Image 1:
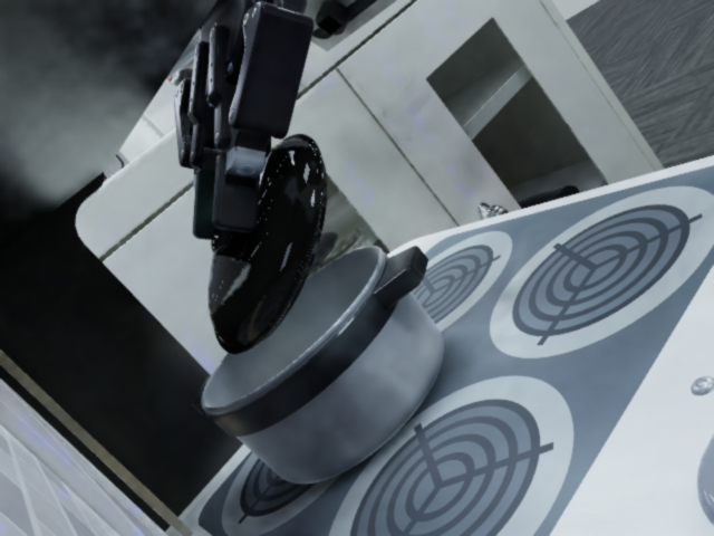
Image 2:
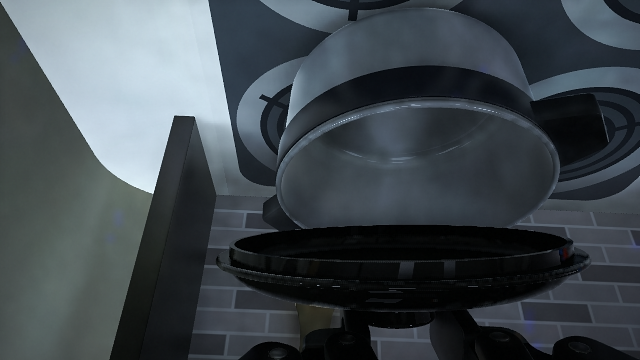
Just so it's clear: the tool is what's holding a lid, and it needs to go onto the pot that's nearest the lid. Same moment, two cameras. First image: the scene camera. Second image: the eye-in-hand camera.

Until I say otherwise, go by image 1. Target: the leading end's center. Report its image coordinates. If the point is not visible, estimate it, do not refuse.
(270, 244)
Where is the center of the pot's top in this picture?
(289, 322)
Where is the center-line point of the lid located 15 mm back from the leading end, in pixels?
(245, 236)
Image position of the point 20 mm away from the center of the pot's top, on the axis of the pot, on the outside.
(264, 294)
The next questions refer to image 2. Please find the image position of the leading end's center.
(391, 237)
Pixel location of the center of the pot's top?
(411, 196)
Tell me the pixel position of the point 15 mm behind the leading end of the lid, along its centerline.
(392, 279)
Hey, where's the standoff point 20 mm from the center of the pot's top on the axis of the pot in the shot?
(415, 237)
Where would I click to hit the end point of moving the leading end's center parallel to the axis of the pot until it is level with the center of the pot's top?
(386, 160)
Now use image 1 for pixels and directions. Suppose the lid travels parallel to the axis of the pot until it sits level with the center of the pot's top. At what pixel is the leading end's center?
(310, 290)
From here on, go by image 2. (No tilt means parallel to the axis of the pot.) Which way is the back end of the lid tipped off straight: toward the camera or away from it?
The back end is tipped away from the camera.
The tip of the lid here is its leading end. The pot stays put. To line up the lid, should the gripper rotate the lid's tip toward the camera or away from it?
Rotate the tip 32° away from the camera.
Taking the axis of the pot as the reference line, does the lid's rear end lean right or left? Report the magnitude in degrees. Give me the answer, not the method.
3° left
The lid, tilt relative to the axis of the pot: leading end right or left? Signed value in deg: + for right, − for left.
3
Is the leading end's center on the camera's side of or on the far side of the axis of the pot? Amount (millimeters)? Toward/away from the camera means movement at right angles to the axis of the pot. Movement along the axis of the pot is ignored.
30 mm to the camera's side
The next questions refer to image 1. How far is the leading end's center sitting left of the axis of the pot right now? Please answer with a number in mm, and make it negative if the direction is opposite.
-20
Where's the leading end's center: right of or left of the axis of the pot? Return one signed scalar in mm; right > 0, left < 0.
20
